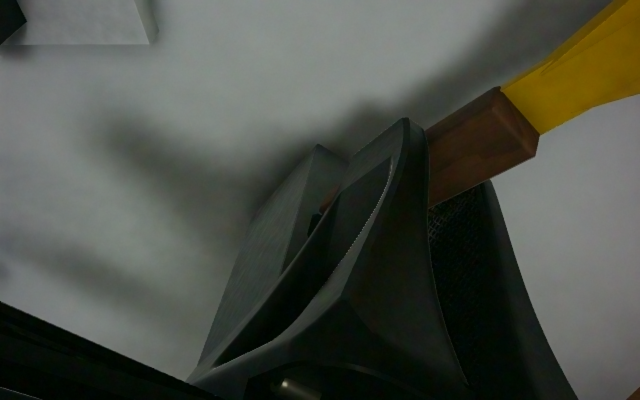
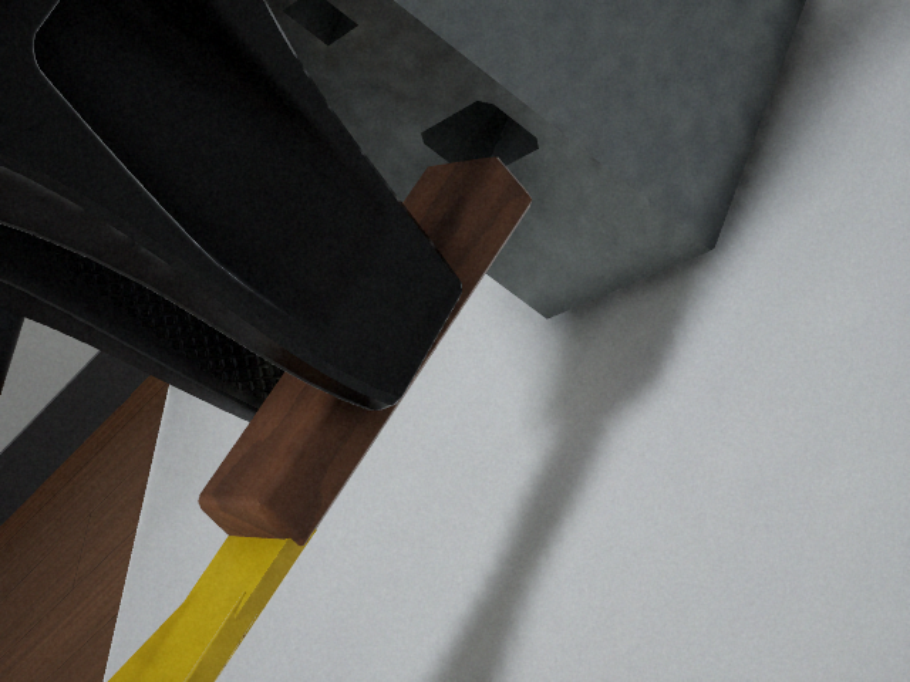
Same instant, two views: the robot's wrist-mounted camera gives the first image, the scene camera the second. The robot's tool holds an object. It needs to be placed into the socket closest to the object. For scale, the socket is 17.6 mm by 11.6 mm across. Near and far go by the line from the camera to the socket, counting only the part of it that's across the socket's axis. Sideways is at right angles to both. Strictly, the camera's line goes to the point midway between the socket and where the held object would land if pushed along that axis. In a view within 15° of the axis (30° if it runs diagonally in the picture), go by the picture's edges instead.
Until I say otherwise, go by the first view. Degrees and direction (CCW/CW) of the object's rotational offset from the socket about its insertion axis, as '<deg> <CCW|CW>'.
10 CW

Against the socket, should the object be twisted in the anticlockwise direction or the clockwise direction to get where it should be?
anticlockwise

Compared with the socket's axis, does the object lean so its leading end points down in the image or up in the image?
Up

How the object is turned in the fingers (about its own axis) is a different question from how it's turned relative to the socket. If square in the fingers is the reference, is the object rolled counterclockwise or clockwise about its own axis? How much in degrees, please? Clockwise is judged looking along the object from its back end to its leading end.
12° clockwise
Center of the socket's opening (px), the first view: (334, 238)
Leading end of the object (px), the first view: (340, 218)
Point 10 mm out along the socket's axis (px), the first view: (352, 222)
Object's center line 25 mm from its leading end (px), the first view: (399, 185)
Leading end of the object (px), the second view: (483, 179)
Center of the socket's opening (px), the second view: (479, 140)
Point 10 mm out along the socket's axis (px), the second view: (455, 194)
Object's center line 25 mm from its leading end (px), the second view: (392, 312)
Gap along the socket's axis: 6.7 mm
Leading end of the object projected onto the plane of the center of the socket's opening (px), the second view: (499, 143)
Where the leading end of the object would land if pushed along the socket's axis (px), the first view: (328, 229)

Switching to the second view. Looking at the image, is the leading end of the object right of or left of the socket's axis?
Right

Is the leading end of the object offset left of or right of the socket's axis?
Right
